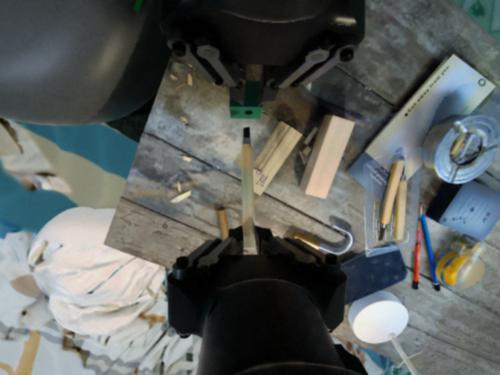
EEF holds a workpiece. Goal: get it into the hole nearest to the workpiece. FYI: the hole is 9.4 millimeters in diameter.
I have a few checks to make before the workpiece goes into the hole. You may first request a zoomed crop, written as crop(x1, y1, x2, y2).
crop(210, 60, 310, 160)
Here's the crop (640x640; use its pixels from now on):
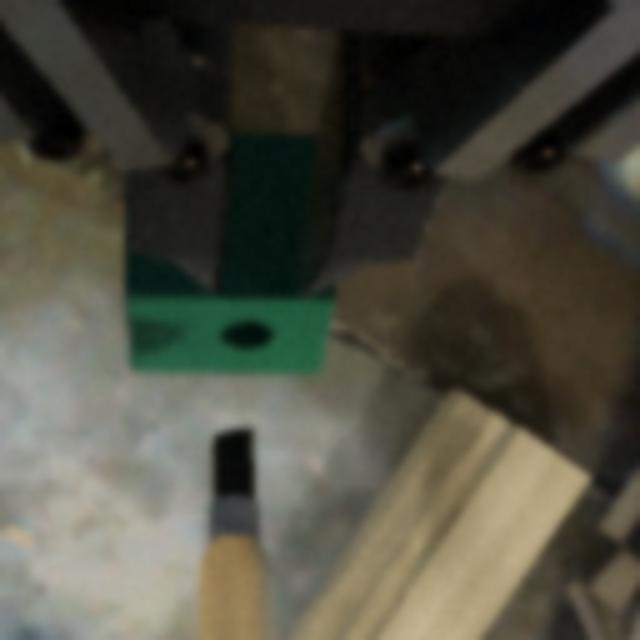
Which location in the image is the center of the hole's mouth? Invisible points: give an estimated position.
[247, 335]
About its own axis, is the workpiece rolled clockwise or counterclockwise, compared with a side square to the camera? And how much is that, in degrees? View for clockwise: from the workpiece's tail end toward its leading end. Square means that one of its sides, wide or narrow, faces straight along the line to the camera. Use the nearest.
Unclear from this view: somewhere between 19.0° clockwise and 27.0° counterclockwise. A closer look or another angle would help.
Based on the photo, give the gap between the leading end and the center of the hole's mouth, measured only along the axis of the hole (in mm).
18.4 mm
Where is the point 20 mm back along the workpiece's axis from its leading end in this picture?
[235, 541]
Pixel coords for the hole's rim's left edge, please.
[219, 335]
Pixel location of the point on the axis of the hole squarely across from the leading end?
[248, 435]
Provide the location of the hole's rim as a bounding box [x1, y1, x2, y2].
[219, 321, 274, 349]
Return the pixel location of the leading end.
[233, 428]
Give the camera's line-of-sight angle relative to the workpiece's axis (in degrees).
64.3°
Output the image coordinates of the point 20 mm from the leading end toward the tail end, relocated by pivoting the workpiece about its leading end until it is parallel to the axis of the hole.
[234, 541]
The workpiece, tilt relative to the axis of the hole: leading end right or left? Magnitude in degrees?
Left, 0.4°
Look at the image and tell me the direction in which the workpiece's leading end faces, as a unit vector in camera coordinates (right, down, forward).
[-0.02, -0.98, 0.19]
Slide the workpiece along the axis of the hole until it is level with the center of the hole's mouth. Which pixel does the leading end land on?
[232, 328]
